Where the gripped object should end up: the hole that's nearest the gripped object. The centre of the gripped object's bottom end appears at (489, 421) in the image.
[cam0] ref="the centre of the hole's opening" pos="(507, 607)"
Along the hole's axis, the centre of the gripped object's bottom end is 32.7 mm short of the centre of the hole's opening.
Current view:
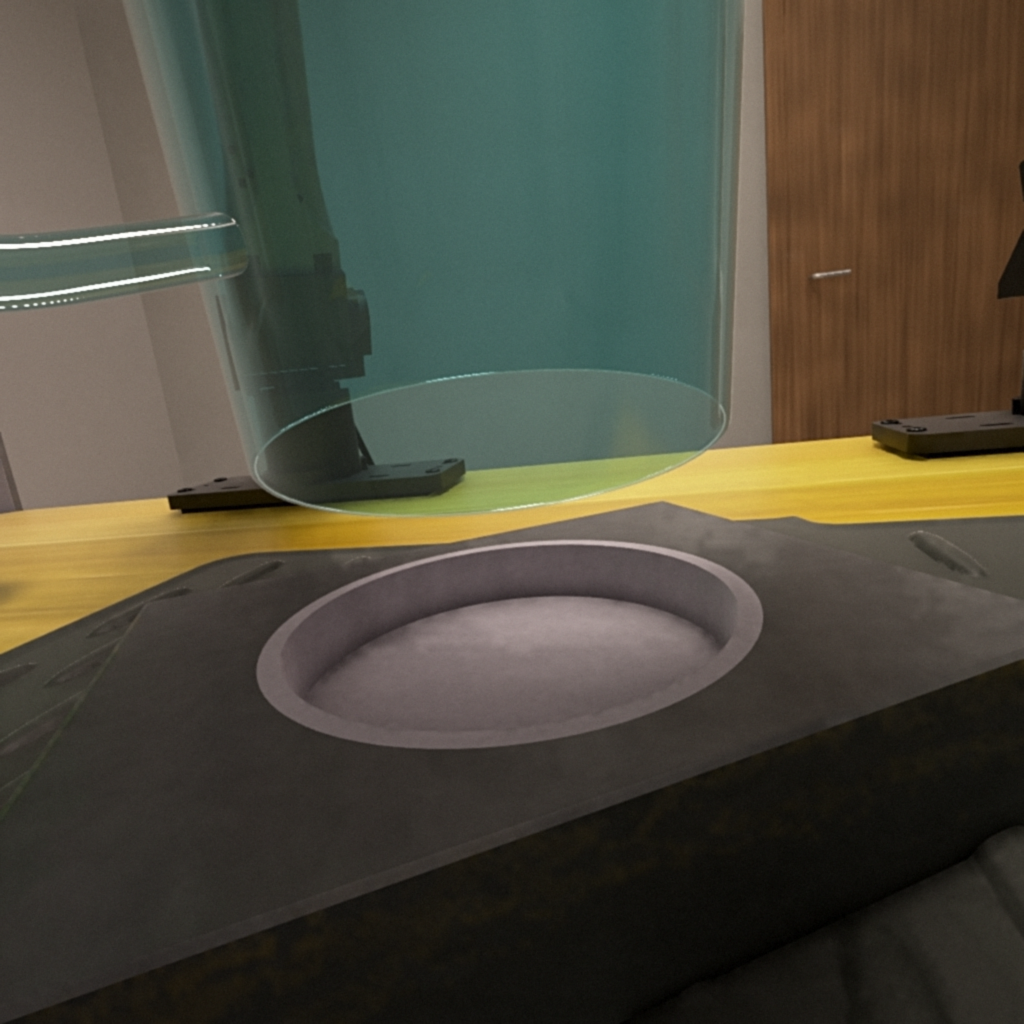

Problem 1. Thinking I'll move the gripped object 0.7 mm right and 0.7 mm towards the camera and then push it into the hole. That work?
No. That move goes the wrong way. Swing the gripped object's rear end 12 degrees away from the camera, pivoting on its lower end. Move the gripped object 0.7 mm left and 0.7 mm towards the camera. Then slide it straight in.
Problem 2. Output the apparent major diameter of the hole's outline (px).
461
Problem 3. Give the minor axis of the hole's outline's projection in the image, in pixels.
179
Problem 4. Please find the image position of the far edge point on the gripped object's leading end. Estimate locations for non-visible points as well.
(483, 374)
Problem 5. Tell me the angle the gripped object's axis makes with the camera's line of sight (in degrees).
74
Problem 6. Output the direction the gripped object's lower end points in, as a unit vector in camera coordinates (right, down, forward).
[0.09, 0.91, 0.41]
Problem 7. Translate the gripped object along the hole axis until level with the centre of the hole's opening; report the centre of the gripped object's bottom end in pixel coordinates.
(511, 605)
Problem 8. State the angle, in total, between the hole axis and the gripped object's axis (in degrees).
12
